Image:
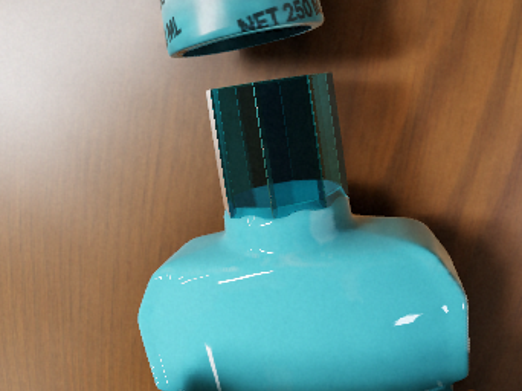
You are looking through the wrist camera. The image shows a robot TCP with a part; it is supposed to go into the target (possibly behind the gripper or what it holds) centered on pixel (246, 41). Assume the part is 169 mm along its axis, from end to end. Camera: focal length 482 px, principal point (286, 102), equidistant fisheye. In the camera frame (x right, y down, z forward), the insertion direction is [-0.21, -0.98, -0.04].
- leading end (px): (267, 81)
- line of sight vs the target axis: 84°
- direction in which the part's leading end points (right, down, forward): [-0.15, -0.99, -0.03]
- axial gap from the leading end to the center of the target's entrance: 9.0 mm
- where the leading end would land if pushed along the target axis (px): (258, 39)
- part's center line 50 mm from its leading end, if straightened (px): (315, 297)
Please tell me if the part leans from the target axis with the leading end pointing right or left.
right
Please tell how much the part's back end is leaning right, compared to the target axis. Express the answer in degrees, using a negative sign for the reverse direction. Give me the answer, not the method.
-4
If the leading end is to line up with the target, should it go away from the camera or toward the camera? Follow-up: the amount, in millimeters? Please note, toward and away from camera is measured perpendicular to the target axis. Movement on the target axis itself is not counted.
Can't tell exactly from this view: somewhere between 10.0 mm toward and 3.0 mm away. I'd look again from closer, or from another side.
